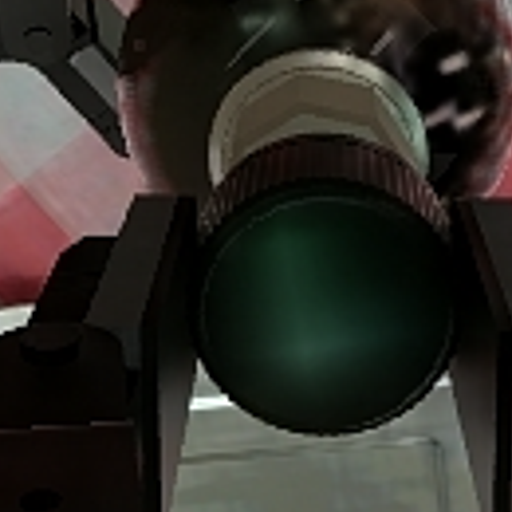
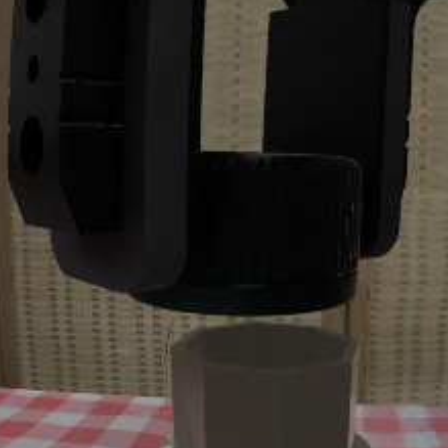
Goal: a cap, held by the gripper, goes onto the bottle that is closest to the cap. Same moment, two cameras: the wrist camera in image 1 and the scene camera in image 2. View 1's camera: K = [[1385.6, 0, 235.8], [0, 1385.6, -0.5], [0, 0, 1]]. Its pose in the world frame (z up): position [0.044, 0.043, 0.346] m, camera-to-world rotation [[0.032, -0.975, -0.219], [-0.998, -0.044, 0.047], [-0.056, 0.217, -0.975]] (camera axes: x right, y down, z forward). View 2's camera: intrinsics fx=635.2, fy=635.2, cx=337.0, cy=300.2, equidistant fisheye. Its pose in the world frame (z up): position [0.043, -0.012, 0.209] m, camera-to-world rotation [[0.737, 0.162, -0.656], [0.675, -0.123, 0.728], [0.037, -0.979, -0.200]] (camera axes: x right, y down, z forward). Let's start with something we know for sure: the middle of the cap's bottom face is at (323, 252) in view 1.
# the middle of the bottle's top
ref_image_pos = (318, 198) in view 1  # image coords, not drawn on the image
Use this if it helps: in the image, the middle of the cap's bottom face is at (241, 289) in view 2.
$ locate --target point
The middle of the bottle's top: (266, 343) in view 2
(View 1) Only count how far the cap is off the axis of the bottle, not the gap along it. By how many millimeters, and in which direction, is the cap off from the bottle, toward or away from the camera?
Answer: 4.3 mm away from the camera
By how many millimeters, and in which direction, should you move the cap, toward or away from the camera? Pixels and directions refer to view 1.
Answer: 4.3 mm toward the camera
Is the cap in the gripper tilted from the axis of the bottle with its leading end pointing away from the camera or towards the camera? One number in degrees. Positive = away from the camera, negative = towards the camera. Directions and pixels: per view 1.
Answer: 1
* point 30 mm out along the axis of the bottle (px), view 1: (318, 305)
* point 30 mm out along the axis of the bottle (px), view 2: (272, 103)
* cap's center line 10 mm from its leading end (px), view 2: (243, 212)
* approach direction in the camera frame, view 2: [-0.04, 0.98, 0.20]
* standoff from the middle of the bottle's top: 6.4 mm
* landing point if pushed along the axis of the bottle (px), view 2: (241, 337)
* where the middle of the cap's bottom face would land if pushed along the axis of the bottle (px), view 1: (322, 232)
